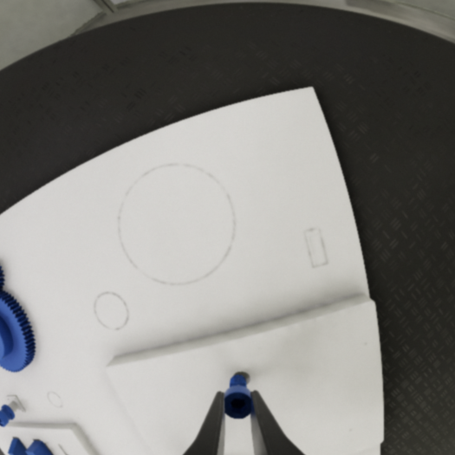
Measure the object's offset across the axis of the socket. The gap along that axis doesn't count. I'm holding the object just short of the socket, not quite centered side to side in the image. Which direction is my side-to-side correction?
Rightward.
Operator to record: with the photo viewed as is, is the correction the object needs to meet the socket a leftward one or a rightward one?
Rightward
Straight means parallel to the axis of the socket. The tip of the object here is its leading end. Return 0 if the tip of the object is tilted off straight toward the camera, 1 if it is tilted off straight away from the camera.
1
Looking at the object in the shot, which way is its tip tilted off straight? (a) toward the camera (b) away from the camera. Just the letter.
b
